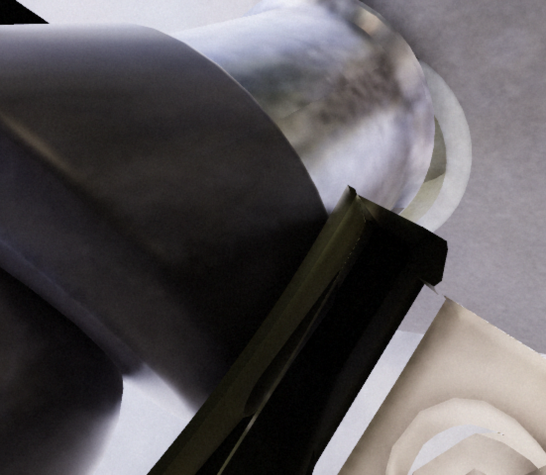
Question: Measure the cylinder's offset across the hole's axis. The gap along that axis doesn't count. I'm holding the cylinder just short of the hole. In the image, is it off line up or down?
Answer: up
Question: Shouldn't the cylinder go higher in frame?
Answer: No
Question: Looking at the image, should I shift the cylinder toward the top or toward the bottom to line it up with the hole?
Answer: Shift it toward the bottom of the image.
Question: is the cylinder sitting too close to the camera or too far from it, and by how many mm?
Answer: too close to the camera, 9.3 mm
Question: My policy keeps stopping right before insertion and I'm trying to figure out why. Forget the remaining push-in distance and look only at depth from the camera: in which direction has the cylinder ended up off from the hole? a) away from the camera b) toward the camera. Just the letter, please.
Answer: b
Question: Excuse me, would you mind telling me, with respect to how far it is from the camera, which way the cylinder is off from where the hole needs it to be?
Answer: Too near the camera
